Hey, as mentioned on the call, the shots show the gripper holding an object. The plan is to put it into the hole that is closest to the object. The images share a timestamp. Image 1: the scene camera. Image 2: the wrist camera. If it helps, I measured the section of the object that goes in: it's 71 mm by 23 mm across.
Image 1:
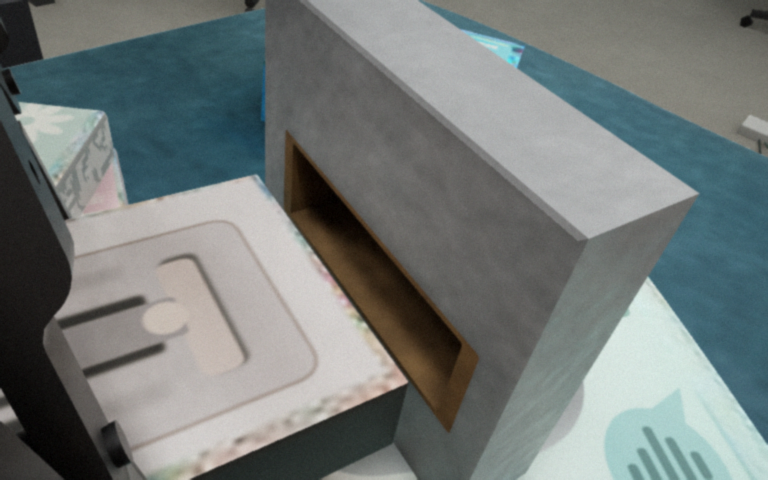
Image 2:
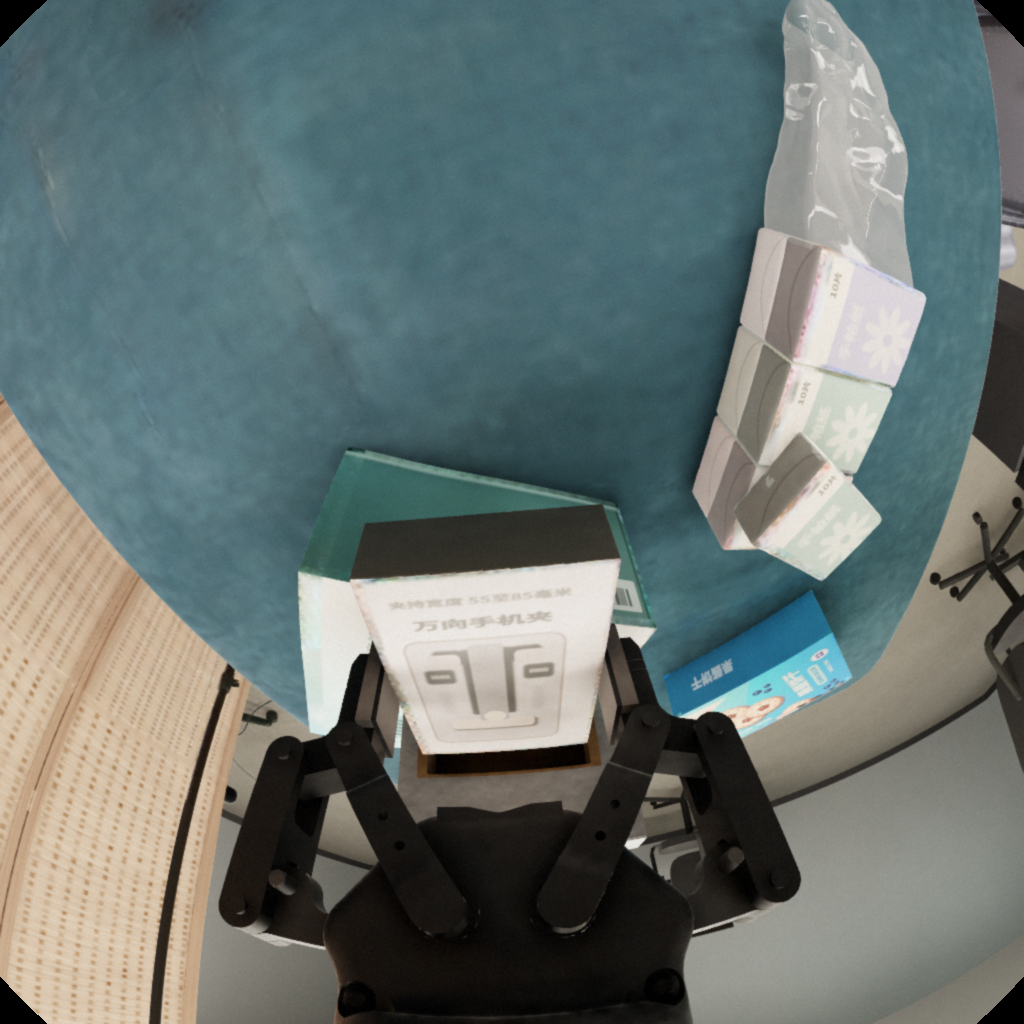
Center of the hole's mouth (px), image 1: (358, 265)
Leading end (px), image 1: (319, 295)
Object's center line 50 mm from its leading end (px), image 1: (91, 380)
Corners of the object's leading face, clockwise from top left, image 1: (257, 172), (410, 382), (394, 443), (259, 238)
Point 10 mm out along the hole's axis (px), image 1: (321, 278)
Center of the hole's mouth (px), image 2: (507, 746)
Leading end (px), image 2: (503, 727)
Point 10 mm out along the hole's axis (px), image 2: (505, 738)
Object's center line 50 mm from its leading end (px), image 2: (492, 667)
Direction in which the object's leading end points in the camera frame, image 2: [0.06, 0.78, 0.62]
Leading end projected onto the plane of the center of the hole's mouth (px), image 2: (505, 737)
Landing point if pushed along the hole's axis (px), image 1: (358, 281)
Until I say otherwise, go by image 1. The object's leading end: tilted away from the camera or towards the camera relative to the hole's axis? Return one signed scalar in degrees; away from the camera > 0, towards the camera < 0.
-0.9
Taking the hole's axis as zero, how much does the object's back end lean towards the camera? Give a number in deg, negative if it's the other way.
-0.9
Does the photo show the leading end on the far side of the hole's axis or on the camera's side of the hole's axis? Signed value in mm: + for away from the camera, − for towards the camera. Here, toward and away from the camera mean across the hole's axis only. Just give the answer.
+3.5
